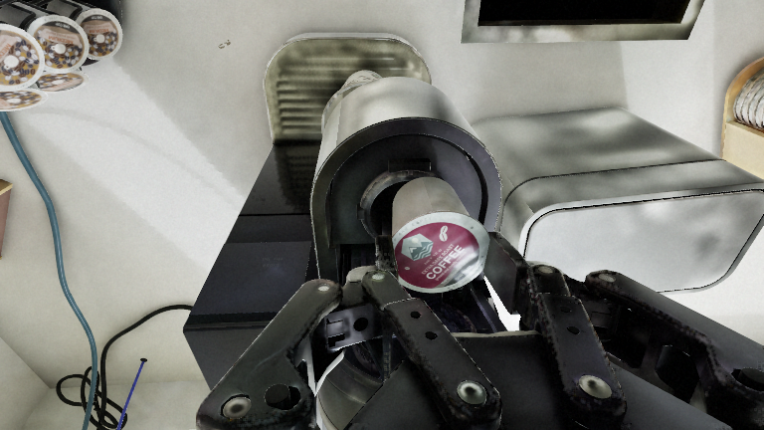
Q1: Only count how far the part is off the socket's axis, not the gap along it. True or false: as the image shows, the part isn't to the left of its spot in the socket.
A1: True

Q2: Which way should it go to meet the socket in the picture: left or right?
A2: Left

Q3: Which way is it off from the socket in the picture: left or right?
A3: Right

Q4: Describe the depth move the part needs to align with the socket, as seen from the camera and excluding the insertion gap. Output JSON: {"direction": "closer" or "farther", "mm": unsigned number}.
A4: {"direction": "farther", "mm": 8.7}

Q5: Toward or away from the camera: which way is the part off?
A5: Toward the camera
